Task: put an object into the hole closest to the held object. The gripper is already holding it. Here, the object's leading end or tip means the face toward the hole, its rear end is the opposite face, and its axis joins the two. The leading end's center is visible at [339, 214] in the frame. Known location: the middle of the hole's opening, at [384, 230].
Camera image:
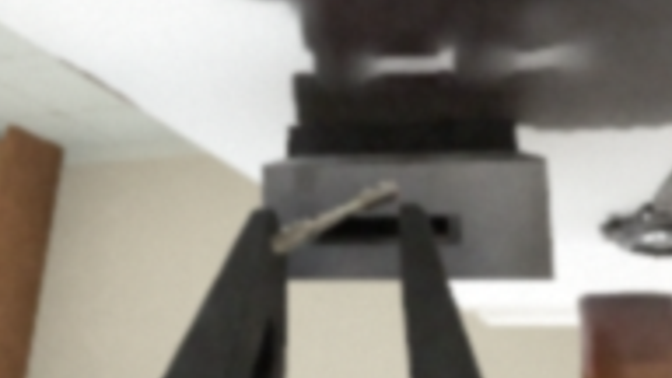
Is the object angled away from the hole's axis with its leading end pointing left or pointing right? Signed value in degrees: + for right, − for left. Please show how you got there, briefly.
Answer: Leading end at [339, 214]
10 mm back along its center line: [333, 215]
If it were straight, that would be at [333, 223]
The difference has a component of 0.5 px left
At about 6.75 px/mm, that's 0.5 / 6.75 = 0.1 mm
Its rear end leans asin(0.1 / 10) = 1° that way, so its leading end points right
Answer: 1

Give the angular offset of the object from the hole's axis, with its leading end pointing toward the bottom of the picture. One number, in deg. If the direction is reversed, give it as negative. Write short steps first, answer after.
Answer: Leading end at [339, 214]
10 mm back along its center line: [333, 215]
If it were straight, that would be at [333, 223]
The difference has a component of 7.7 px toward the top of the picture
At about 6.91 px/mm, that's 7.7 / 6.91 = 1.1 mm
Its rear end leans asin(1.1 / 10) = 6° that way, so its leading end points toward the bottom of the picture
Answer: 6

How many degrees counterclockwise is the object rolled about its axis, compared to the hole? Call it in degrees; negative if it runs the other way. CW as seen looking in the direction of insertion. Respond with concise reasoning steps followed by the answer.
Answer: Across its leading end, its midline runs from [336, 206] to [343, 221]
Matched to the hole, that would run from [339, 205] to [340, 222]
So it's rolled about 23° counterclockwise
Answer: 23

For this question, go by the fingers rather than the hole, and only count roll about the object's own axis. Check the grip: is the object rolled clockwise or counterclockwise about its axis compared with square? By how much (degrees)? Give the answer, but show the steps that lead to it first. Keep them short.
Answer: Across its leading end, its midline runs from [336, 206] to [343, 221]
Square in the fingers, that would run from [339, 205] to [340, 222]
So it's rolled about 23° counterclockwise
Answer: counterclockwise, 23°

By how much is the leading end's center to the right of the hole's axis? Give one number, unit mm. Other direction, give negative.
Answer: -7.0

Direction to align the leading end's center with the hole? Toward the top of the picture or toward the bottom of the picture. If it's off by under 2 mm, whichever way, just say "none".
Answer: down

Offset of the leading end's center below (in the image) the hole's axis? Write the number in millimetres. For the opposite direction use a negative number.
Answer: -3.0
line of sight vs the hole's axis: 9°
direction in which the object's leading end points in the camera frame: [0.14, 0.21, 0.97]
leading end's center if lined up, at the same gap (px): [383, 234]
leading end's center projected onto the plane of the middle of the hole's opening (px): [341, 211]
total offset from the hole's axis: 7.7 mm
